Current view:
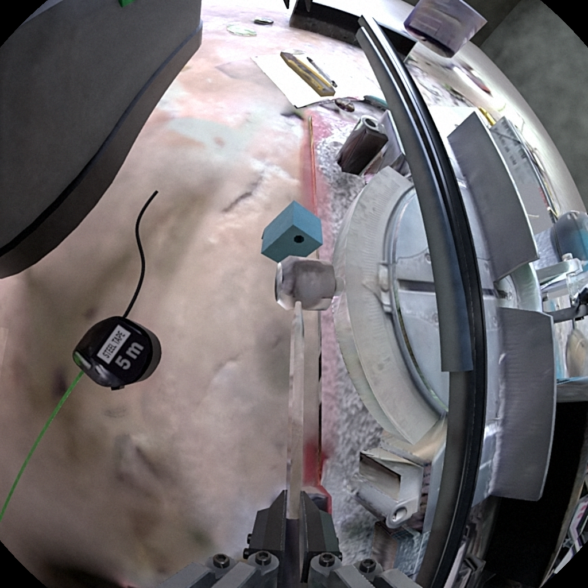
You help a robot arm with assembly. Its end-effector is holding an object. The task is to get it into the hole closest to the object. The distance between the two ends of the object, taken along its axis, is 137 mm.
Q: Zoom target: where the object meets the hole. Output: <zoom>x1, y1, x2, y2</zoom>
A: <zoom>180, 200, 370, 390</zoom>
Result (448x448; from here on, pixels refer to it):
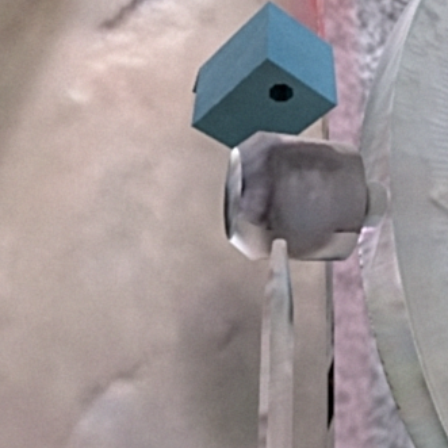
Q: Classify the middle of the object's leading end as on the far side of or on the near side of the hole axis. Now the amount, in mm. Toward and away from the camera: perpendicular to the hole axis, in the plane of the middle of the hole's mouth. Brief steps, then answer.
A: Leading end at x=279, y=242, hole at x=280, y=93
Gap along the axis ≈ 71.7 mm
Pushed straight in, it lands at x=280, y=79
Its miss has a component of 13.1 px to the near side
Scale that way ≈ 2.01 px/mm
Offset = 13.1 / 2.01 = 6.5 mm
=> 6.5 mm to the near side
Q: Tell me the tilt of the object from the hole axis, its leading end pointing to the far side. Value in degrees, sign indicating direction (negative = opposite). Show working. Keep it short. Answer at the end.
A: Leading end at x=279, y=242
50 mm back along its center line: x=276, y=409
If it were straight, that would be at x=277, y=406
The difference has a component of 3.5 px to the far side
At about 1.26 px/mm, that's 3.5 / 1.26 = 2.8 mm
Its back end leans asin(2.8 / 50) = 3° that way, so its leading end points to the near side
=> -3
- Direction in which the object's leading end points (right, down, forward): [0.02, -0.84, 0.54]
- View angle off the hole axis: 42°
